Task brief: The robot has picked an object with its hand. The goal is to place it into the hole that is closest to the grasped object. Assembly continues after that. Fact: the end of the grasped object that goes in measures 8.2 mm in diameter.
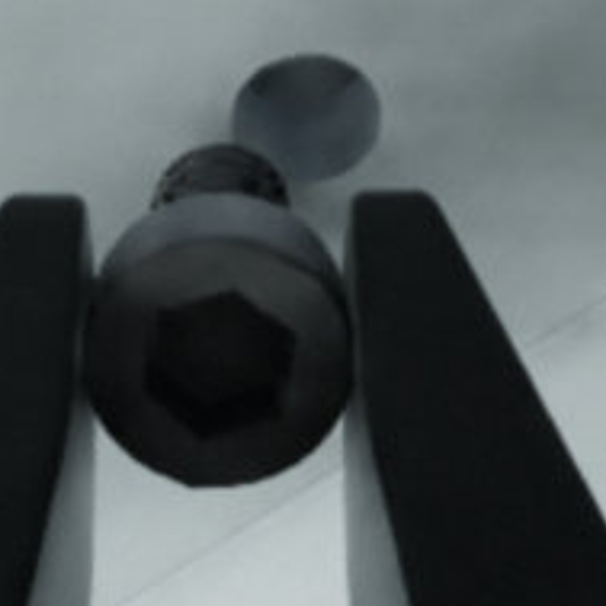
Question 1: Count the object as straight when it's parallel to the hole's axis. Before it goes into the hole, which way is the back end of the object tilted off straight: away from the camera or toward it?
The back end is tilted 18° toward the camera.
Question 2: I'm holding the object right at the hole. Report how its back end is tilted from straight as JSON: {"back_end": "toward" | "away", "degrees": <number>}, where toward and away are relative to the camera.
{"back_end": "toward", "degrees": 18}
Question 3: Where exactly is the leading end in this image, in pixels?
(220, 208)
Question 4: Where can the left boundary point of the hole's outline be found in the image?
(233, 125)
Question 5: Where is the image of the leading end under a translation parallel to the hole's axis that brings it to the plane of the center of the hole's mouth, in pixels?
(219, 181)
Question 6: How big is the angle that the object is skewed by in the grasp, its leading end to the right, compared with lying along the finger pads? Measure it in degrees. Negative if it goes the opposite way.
0
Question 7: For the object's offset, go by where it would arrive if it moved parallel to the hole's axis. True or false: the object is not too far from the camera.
False
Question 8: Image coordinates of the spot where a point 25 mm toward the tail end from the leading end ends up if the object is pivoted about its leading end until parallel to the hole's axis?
(228, 480)
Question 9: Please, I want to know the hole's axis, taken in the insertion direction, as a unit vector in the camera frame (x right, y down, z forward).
[-0.01, -0.54, 0.84]
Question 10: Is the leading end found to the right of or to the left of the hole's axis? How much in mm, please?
Left, 5.6 mm
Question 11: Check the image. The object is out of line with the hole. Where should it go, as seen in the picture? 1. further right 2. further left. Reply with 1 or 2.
1
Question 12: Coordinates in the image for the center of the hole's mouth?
(307, 120)
